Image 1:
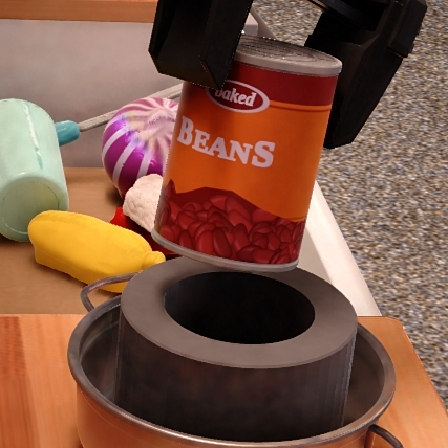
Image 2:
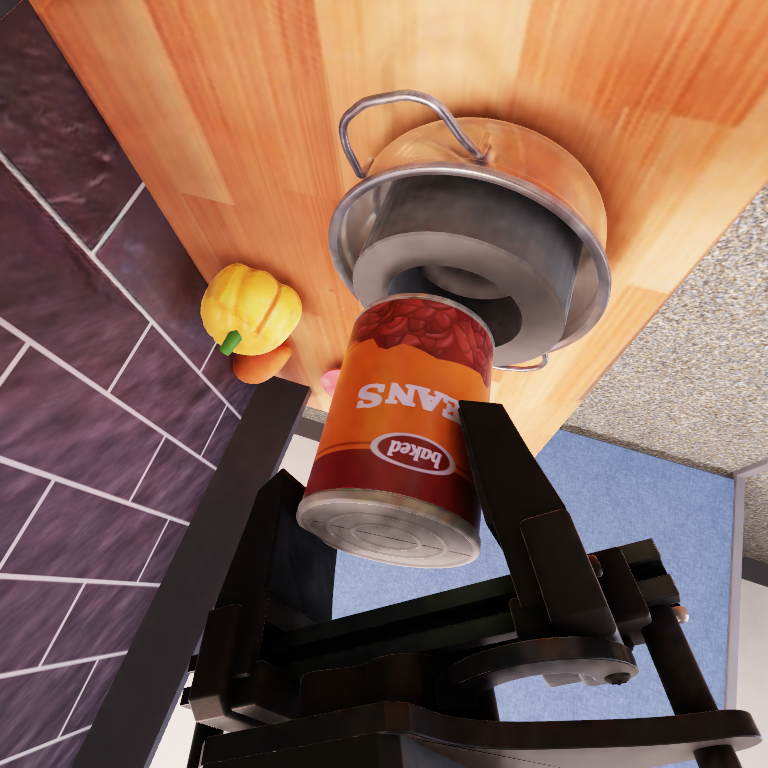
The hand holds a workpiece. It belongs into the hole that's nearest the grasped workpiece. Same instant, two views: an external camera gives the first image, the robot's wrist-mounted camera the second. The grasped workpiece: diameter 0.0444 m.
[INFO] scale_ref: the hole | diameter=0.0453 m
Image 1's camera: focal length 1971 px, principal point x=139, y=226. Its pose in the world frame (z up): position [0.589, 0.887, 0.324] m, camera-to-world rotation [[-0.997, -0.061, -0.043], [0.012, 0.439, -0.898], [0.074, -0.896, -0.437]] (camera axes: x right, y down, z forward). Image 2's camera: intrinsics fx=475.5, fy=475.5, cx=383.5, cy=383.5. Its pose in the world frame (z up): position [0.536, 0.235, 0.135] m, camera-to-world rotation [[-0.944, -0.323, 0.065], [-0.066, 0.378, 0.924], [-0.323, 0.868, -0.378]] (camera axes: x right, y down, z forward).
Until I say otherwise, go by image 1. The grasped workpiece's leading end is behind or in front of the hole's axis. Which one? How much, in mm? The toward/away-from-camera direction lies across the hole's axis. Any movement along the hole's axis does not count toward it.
Behind, 2.8 mm

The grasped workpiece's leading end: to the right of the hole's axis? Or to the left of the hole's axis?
Left

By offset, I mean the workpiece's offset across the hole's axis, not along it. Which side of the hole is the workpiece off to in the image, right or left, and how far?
Left, 6.2 mm

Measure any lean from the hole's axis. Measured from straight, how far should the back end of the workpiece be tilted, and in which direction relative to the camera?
13°, toward the camera

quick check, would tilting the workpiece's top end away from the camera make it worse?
yes

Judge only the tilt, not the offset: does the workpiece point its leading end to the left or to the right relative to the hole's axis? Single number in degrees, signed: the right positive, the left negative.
-6

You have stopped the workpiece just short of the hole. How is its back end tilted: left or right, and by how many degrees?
Right, 6°
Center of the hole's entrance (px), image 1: x=239, y=306
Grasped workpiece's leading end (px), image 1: x=224, y=249
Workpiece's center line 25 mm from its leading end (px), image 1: x=241, y=168
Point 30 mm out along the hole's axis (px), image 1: x=249, y=216
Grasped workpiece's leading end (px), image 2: x=422, y=344
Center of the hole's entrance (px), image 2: x=452, y=311
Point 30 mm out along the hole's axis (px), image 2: x=426, y=390
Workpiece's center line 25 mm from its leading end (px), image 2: x=409, y=411
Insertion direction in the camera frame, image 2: [0.32, -0.87, 0.38]
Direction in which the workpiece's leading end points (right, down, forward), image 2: [0.19, -0.80, 0.56]
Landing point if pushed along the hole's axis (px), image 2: x=437, y=300
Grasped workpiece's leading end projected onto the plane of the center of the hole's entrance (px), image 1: x=219, y=300
